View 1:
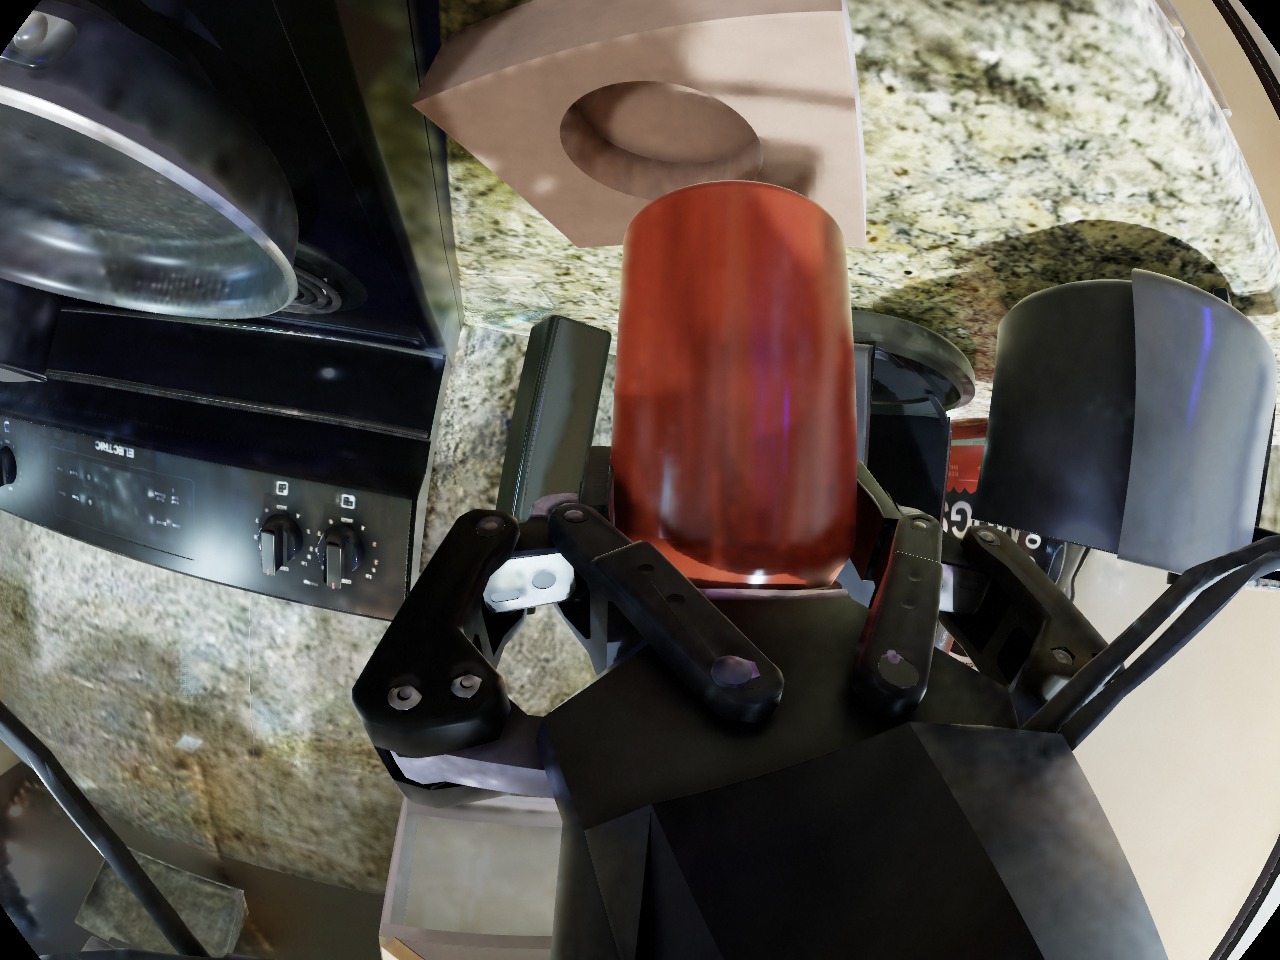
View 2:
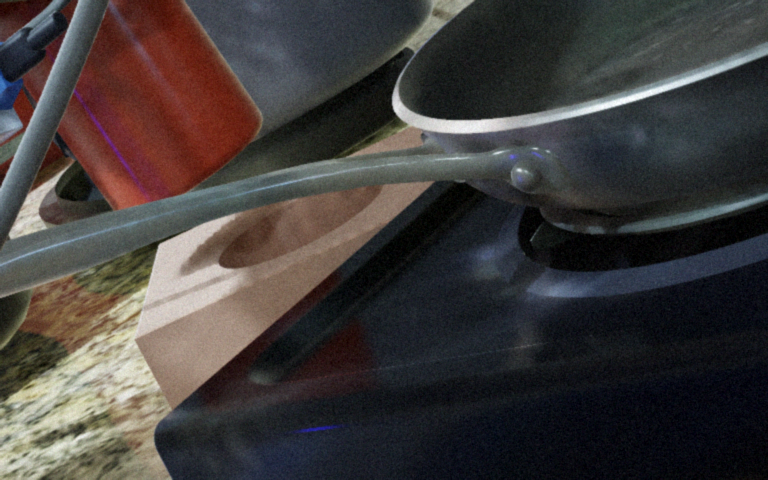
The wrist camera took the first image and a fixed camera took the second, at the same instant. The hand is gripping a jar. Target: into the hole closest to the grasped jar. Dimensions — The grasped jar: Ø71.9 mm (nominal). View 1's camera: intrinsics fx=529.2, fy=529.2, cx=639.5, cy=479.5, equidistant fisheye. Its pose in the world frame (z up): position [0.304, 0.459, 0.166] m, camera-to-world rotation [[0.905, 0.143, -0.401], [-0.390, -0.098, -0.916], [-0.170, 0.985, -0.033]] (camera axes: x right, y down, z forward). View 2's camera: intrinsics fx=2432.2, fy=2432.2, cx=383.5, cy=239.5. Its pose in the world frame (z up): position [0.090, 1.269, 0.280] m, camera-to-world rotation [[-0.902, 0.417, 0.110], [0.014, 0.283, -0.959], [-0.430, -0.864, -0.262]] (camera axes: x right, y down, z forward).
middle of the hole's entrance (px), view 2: (300, 222)
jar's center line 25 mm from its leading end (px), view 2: (159, 121)
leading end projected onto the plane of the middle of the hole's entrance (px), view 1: (744, 154)
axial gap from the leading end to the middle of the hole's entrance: 36.7 mm
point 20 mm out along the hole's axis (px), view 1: (651, 192)
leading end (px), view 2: (194, 171)

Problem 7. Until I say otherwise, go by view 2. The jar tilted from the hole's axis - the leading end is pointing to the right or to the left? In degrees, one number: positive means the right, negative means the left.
7

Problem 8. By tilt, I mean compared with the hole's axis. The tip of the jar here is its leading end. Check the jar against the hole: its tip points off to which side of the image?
Right
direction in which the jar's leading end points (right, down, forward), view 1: [0.04, -1.00, 0.08]
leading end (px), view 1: (734, 238)

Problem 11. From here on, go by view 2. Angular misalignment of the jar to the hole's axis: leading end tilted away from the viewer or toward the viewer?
toward

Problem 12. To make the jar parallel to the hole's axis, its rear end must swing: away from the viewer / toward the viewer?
toward
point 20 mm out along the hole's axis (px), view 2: (278, 179)

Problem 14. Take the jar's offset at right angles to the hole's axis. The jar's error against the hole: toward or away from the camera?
Away

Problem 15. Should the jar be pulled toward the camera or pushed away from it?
pulled
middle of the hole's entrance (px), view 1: (660, 150)
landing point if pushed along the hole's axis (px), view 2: (234, 249)
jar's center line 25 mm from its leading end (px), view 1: (735, 306)
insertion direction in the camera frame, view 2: [0.43, 0.86, 0.26]

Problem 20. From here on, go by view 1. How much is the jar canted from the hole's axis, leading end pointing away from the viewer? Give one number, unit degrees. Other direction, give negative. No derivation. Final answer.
3
